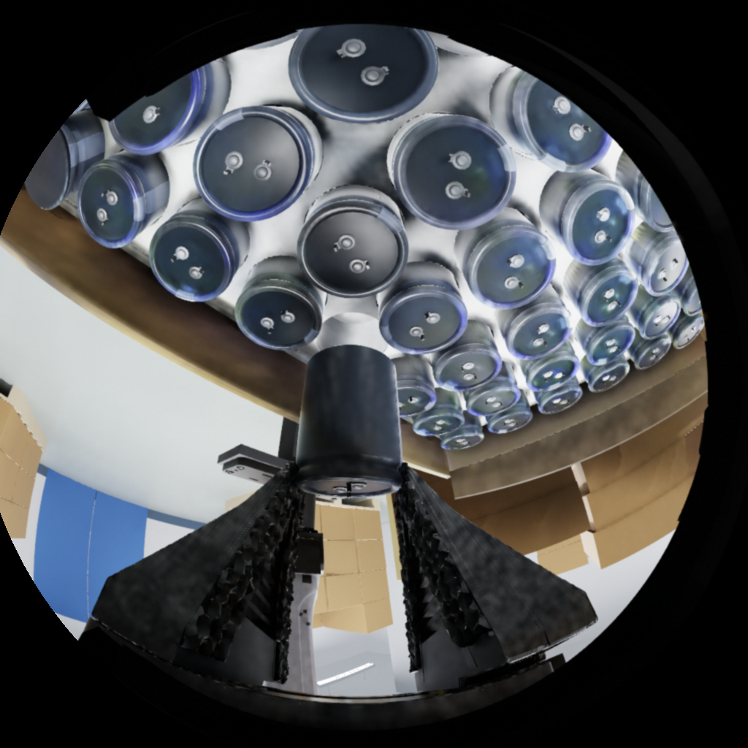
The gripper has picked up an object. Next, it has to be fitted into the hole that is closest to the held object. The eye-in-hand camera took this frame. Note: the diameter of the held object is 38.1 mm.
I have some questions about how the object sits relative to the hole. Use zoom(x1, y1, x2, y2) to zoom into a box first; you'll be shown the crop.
zoom(190, 170, 570, 550)
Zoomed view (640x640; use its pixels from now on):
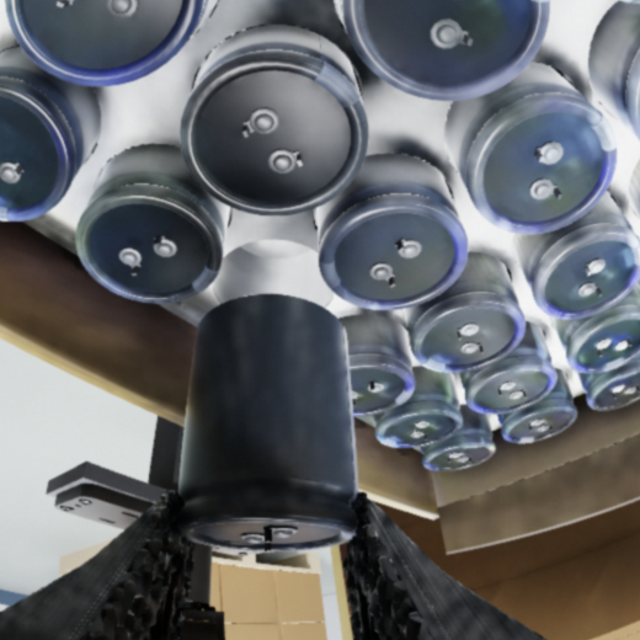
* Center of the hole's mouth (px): (274, 286)
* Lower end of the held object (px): (271, 339)
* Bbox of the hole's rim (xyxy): [213, 240, 334, 324]
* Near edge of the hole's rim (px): (276, 240)
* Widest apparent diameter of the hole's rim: 122 px
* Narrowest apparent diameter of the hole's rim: 84 px
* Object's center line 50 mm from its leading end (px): (268, 538)
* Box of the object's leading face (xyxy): [196, 290, 346, 376]
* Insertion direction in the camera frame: [-0.02, -0.81, 0.59]
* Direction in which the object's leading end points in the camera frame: [-0.03, -0.83, 0.56]
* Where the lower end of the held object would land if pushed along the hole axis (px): (274, 254)
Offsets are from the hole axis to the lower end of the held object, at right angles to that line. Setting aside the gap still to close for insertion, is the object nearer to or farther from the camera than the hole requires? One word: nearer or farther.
nearer
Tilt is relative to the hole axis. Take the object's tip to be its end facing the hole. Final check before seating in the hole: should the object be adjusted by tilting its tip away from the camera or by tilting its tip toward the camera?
It should be adjusted by tilting its tip 2° away from the camera.
